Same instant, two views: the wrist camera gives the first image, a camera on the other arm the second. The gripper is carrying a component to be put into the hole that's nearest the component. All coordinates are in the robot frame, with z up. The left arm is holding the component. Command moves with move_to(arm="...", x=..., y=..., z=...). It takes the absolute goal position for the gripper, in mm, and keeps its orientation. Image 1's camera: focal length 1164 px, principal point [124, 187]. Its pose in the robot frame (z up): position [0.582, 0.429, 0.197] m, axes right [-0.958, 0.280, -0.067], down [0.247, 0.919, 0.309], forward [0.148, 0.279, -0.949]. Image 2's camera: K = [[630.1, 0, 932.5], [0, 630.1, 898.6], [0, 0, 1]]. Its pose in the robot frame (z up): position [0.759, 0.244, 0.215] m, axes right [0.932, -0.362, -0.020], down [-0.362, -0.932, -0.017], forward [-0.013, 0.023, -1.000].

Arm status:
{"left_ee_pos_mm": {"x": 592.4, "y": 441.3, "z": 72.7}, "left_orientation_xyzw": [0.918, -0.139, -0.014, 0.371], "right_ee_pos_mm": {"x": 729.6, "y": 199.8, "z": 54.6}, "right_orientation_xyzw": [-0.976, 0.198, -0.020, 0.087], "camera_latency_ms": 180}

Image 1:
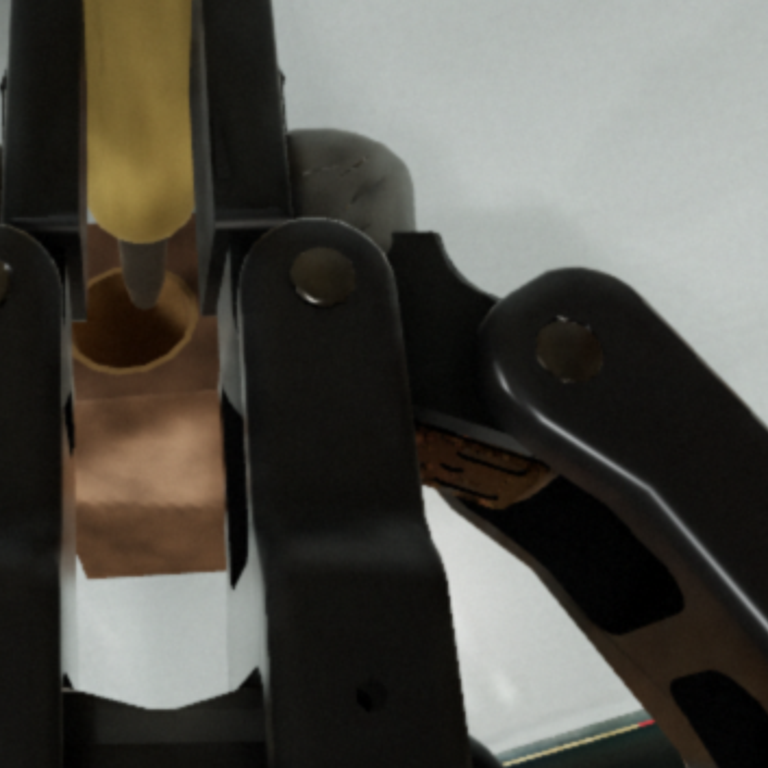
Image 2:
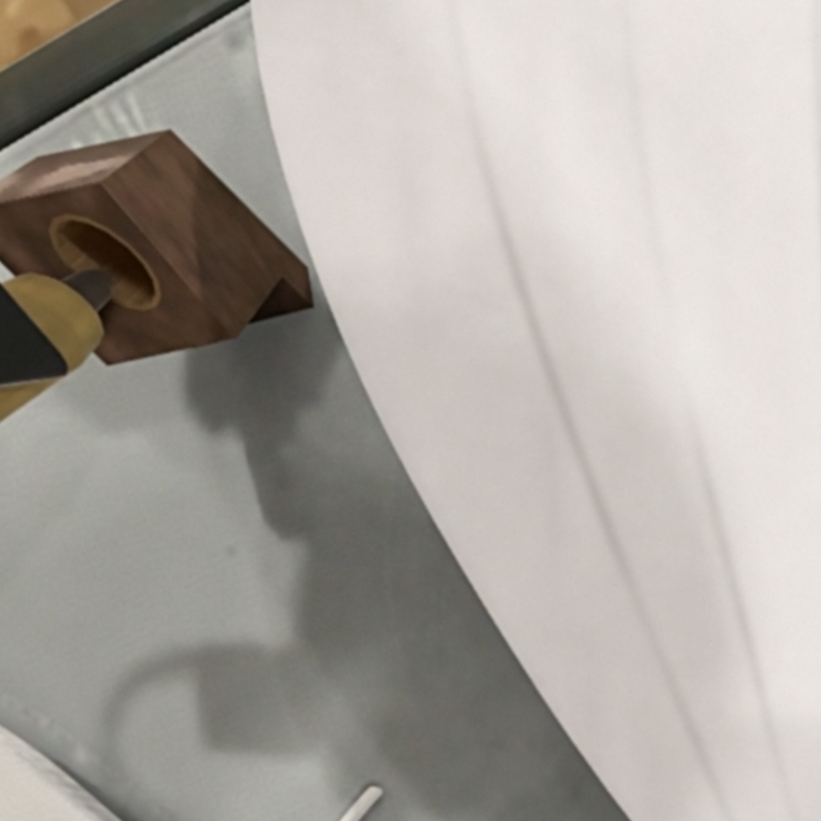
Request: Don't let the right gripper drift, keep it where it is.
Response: move_to(arm="right", x=729.6, y=199.8, z=54.6)
